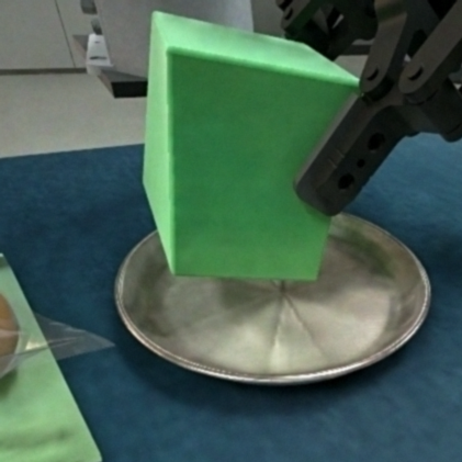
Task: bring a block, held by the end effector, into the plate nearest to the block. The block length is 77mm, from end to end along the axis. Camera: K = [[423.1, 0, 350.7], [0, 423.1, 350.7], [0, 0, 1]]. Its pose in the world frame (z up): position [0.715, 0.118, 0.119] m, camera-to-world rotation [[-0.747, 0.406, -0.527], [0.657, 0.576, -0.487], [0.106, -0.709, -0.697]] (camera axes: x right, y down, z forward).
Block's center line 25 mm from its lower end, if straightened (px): (222, 176)
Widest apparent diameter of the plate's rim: 298 px
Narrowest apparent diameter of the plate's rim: 172 px
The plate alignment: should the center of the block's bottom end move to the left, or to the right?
Right
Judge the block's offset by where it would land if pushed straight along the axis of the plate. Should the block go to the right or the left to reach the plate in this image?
The right
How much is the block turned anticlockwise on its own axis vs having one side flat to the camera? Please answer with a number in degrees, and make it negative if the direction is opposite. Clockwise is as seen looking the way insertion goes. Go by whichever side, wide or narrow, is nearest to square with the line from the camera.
+20
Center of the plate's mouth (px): (281, 269)
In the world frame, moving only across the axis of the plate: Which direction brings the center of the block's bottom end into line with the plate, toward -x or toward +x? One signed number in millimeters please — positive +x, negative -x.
-13
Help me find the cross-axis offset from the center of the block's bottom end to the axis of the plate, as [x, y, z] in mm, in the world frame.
[-13.3, 22.0, 0.0]
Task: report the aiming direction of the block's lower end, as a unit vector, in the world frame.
[0.22, -0.13, -0.97]
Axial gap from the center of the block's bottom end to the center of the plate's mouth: 12 mm
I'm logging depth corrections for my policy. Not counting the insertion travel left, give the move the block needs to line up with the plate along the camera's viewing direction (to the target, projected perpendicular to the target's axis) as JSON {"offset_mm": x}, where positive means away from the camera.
{"offset_mm": -12}
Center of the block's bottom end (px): (227, 231)
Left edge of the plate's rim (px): (124, 272)
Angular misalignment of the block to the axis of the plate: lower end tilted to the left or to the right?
Left
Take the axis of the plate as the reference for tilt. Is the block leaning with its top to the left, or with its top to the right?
Top to the right
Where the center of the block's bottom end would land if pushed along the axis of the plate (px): (230, 255)
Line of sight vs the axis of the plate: 56°
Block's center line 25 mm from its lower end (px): (238, 178)
